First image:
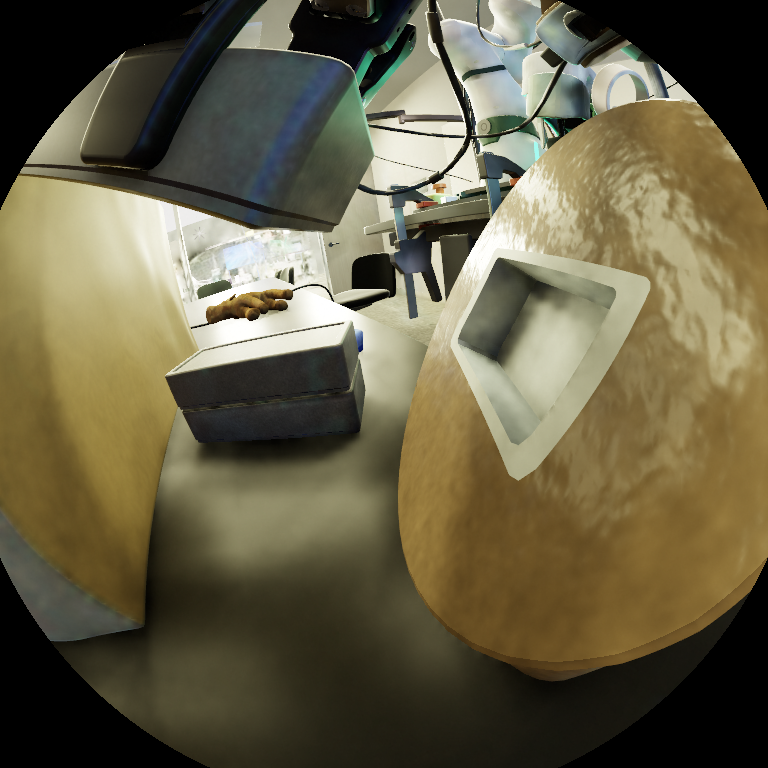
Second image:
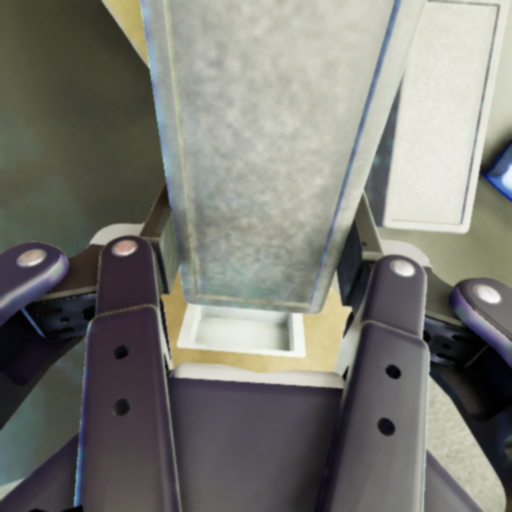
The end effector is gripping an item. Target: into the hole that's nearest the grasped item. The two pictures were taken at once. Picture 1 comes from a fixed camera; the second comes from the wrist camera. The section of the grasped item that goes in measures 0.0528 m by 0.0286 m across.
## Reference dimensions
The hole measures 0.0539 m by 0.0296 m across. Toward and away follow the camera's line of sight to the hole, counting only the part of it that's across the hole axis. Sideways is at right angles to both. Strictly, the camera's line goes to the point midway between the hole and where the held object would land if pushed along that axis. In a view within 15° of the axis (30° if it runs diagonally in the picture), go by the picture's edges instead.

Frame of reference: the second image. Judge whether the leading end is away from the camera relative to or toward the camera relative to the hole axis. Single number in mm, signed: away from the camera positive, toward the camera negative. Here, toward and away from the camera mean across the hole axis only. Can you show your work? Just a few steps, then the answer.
The second image: leading end at x=254, y=283, hole at x=243, y=323
The first image: leading end at x=341, y=175, hole at x=508, y=323
Let g be the gap along the axis, d the offset away from the second image's camera, and s the offset to the right in the second image
s ≈ 3.8 mm
In the second image it looks 16.4 mm out along the axis: 0.62 g + 0.78 d - 0.01 s = 16.4
In the first image it looks 42.0 mm out along the axis: 0.9 g + 0.03 d + 0.44 s = 42.0
Solving: g = 45.3 mm, d = -14.9 mm
Answer: -14.9
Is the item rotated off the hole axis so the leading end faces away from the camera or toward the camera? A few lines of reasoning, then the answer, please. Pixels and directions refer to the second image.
Leading end at x=254, y=283
50 mm back along its center line: x=264, y=174
If it were straight, that would be at x=264, y=169
The difference has a component of 4.8 px toward the camera
At about 1.41 px/mm, that's 4.8 / 1.41 = 3.4 mm
Its back end leans asin(3.4 / 50) = 4° that way, so its leading end points away from the camera
Answer: away
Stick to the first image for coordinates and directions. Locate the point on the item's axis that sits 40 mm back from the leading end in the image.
x=199, y=139
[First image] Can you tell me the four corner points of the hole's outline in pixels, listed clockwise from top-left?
x=497, y=256, x=620, y=289, x=516, y=454, x=455, y=340
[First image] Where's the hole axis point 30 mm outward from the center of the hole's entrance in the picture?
x=382, y=264
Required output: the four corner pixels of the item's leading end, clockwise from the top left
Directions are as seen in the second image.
x=199, y=255, x=314, y=265, x=319, y=316, x=185, y=305
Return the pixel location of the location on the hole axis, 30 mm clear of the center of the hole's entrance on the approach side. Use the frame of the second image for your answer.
x=246, y=284
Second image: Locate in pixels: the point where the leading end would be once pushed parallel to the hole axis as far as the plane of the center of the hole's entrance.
x=249, y=348
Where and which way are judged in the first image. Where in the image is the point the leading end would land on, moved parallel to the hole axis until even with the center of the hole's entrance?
x=530, y=262
